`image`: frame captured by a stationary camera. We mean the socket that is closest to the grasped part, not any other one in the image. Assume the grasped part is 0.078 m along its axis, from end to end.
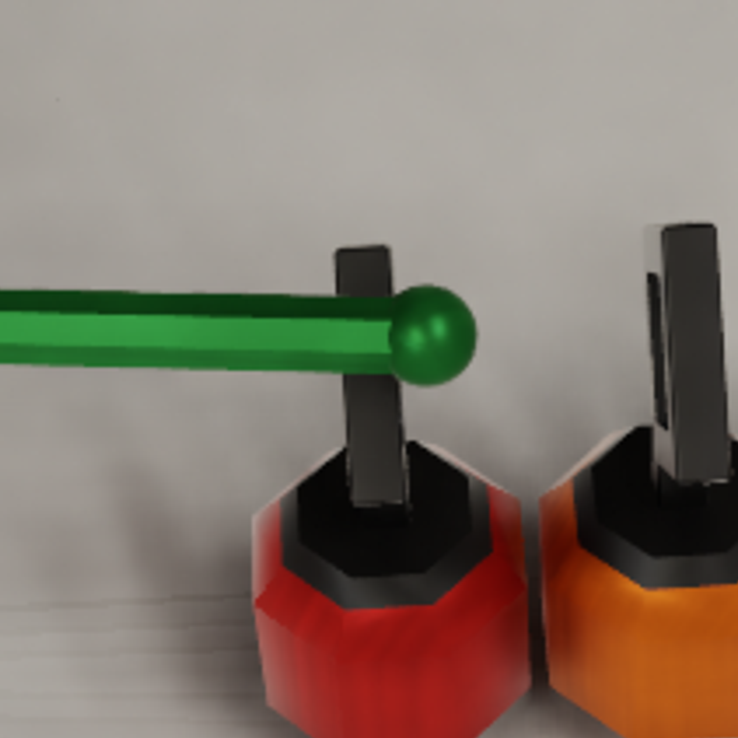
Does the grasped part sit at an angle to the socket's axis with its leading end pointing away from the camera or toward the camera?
toward
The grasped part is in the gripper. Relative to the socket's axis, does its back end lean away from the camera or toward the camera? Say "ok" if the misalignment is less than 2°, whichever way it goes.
away
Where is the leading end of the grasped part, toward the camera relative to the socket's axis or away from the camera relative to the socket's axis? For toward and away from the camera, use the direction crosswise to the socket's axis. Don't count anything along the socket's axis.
toward
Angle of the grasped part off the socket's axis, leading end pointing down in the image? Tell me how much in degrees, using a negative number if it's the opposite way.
5
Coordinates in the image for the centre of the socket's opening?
(658, 350)
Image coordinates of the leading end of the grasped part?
(477, 337)
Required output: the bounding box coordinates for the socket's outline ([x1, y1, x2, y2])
[647, 272, 669, 432]
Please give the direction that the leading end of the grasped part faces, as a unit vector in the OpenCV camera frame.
[0.99, 0.03, -0.11]
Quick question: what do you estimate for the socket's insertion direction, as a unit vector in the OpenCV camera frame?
[1.00, -0.07, -0.01]
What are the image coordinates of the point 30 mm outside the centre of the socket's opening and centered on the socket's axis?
(113, 387)
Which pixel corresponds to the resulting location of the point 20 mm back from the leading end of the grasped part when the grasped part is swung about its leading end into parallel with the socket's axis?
(95, 363)
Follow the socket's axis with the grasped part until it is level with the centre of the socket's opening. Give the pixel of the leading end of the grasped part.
(669, 324)
